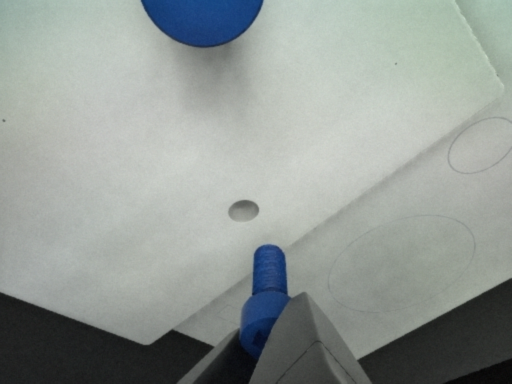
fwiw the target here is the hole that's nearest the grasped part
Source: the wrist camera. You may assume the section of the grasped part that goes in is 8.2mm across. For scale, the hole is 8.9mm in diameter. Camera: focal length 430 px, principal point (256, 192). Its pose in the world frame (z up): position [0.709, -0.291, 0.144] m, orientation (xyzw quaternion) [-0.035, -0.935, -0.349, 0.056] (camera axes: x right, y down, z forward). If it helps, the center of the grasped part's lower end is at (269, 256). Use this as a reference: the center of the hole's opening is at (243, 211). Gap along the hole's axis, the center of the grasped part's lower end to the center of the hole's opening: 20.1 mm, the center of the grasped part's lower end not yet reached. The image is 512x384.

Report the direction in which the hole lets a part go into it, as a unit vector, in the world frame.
[0.00, 0.00, -1.00]

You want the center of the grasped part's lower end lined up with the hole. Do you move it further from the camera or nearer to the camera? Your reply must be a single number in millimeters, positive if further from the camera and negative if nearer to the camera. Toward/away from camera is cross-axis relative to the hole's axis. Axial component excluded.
1.8

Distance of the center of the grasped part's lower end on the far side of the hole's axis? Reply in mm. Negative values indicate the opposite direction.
-1.8

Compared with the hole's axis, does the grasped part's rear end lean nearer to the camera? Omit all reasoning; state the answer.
Yes

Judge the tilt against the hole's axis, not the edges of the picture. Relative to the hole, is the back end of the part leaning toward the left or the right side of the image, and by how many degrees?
Toward the left side, 6 degrees

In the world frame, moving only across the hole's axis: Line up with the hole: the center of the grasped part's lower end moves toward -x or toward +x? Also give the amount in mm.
4.6 mm +x

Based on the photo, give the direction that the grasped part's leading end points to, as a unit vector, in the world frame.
[-0.13, 0.22, -0.97]

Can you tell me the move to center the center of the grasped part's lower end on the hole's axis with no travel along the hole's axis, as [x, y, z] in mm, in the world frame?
[4.6, 2.2, 0.0]
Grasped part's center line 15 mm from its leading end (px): (270, 296)
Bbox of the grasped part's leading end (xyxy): [253, 243, 285, 269]
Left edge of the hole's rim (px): (228, 214)
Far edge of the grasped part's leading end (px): (271, 269)
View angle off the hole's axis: 44 degrees
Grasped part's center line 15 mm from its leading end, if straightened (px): (279, 305)
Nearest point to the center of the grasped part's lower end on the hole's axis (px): (252, 264)
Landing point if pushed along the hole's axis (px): (258, 204)
